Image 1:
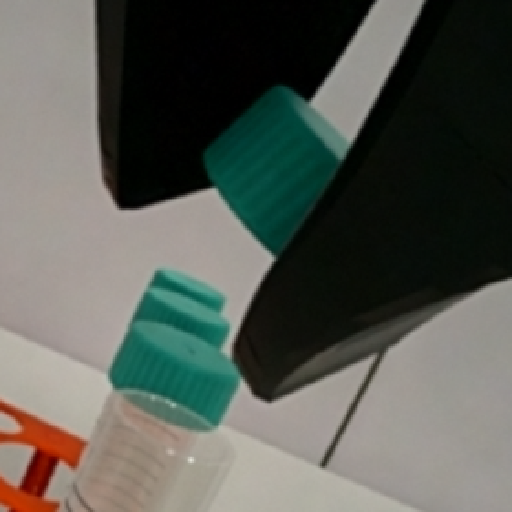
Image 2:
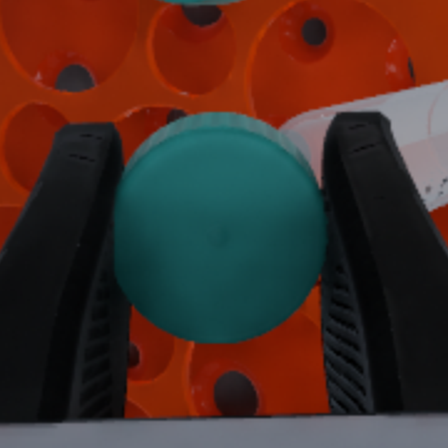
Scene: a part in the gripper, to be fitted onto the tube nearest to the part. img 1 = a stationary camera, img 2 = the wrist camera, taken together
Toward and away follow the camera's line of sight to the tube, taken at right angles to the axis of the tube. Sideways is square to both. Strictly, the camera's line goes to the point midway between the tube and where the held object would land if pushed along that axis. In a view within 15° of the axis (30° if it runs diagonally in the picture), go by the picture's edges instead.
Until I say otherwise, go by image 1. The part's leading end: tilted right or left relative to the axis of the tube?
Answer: left
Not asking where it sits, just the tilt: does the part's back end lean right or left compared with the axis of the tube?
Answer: right
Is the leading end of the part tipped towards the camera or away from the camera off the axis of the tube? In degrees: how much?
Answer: away, 13°
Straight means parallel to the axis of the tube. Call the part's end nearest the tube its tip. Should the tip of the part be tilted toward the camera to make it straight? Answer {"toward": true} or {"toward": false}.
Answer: {"toward": true}
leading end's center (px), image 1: (269, 218)
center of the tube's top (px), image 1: (172, 424)
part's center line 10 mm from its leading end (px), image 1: (343, 156)
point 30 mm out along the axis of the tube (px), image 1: (281, 197)
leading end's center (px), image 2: (217, 216)
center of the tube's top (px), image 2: (324, 180)
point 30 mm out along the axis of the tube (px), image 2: (206, 221)
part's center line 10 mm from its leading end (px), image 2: (217, 235)
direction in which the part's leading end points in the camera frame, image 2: [-0.02, -0.03, 1.00]
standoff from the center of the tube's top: 27.3 mm
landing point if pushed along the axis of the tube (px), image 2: (324, 180)
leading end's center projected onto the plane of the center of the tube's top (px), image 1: (172, 424)
